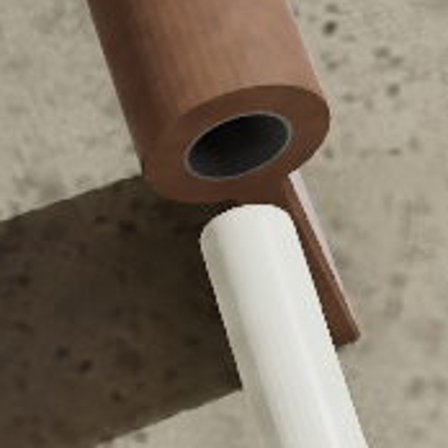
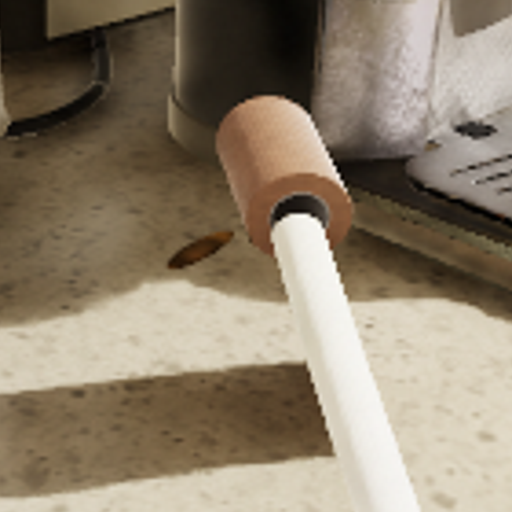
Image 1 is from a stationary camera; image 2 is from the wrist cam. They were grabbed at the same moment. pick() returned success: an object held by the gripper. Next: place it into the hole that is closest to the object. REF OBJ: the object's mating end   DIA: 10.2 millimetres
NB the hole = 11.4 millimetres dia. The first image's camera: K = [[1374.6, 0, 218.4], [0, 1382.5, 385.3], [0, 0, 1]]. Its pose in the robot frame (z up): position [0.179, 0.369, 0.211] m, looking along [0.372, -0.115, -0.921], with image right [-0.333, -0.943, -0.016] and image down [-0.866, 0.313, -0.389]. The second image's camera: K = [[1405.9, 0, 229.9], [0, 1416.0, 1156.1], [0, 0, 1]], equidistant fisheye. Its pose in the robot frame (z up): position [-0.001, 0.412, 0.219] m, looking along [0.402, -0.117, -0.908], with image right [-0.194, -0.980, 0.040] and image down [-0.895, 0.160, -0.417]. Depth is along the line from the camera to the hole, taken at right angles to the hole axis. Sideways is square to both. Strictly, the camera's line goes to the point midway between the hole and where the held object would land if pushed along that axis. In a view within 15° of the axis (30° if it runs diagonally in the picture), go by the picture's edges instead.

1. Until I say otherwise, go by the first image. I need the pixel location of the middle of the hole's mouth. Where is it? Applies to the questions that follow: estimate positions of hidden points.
(238, 147)
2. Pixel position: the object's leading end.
(241, 219)
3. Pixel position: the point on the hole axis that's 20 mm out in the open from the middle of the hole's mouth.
(295, 304)
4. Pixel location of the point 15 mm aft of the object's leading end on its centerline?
(281, 351)
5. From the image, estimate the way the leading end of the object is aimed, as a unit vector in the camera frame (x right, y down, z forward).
[-0.26, -0.92, 0.28]
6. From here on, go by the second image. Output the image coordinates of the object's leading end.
(296, 230)
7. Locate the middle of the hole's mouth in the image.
(299, 218)
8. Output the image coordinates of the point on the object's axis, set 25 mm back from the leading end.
(316, 304)
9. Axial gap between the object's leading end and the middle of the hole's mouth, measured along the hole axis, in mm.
10 mm
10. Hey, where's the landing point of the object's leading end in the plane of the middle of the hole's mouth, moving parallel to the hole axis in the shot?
(287, 208)
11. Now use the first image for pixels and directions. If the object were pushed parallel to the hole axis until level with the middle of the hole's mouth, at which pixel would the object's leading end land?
(214, 141)
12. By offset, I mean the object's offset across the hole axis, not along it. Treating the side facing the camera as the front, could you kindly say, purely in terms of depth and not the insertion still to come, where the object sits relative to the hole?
In front of it
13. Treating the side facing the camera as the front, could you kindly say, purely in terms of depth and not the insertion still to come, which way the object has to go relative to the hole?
Toward the back
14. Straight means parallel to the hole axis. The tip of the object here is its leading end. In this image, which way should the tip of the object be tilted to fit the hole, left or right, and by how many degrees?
Left, 3 degrees
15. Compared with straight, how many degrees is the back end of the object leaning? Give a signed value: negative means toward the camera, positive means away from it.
+6°
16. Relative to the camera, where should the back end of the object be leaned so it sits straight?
Toward the camera
